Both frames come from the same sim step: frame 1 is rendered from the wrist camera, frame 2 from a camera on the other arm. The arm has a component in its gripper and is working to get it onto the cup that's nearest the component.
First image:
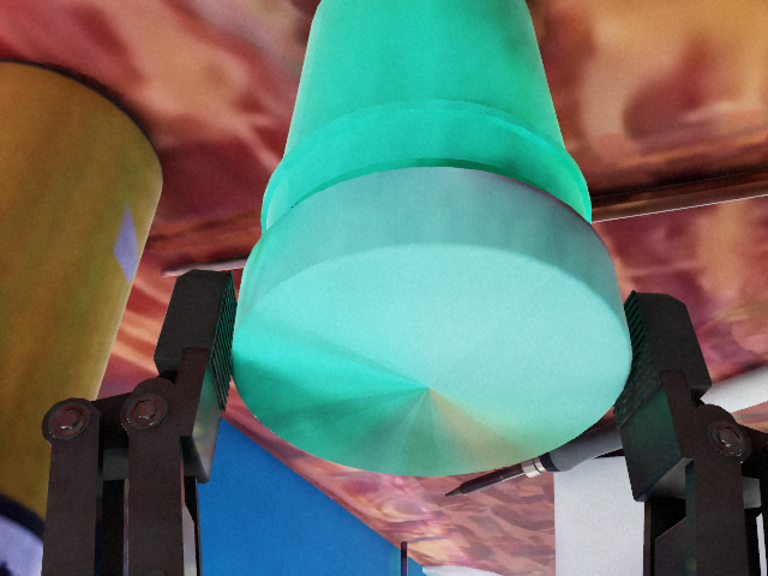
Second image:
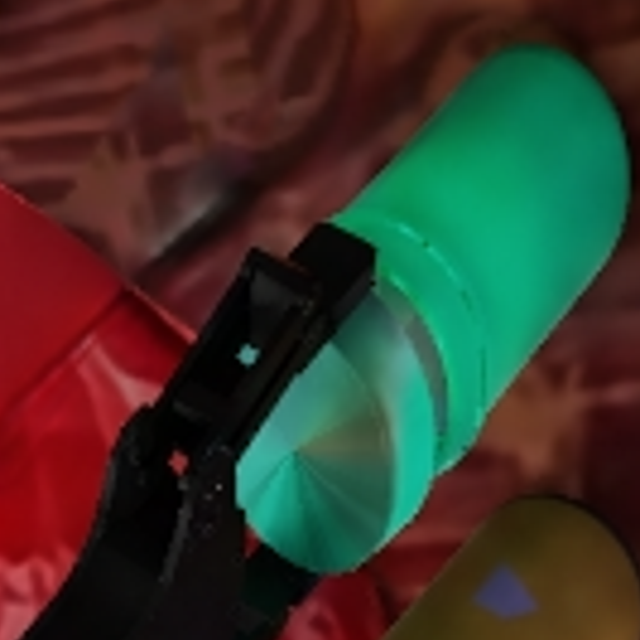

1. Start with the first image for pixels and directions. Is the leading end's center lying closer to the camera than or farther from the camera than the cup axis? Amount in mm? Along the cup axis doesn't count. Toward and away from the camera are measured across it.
closer, 1 mm

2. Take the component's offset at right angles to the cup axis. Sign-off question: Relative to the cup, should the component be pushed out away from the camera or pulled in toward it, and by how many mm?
Out away from the camera, 1 mm

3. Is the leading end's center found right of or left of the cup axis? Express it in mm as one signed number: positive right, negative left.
0

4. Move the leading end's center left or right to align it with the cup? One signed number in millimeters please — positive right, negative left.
0

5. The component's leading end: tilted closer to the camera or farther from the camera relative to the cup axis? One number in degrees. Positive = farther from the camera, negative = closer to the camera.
4.9

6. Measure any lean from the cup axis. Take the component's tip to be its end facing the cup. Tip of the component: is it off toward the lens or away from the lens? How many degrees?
Away from the lens, 4.9°

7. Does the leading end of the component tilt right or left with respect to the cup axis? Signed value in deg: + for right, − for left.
-0.7
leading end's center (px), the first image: (426, 315)
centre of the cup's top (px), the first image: (424, 277)
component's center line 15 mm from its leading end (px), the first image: (428, 385)
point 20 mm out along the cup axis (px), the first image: (426, 369)
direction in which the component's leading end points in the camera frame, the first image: [0.02, -0.74, 0.67]
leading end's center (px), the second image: (335, 408)
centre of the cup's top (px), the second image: (359, 382)
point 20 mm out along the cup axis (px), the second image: (310, 440)
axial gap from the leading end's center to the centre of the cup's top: 9 mm
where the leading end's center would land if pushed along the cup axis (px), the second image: (357, 381)
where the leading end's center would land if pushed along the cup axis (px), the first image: (425, 275)

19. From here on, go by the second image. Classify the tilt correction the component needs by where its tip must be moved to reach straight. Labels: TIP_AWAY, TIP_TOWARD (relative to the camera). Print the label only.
TIP_AWAY

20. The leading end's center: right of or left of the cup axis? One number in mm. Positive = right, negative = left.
-1

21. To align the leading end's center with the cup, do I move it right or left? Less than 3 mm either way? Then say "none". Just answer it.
none
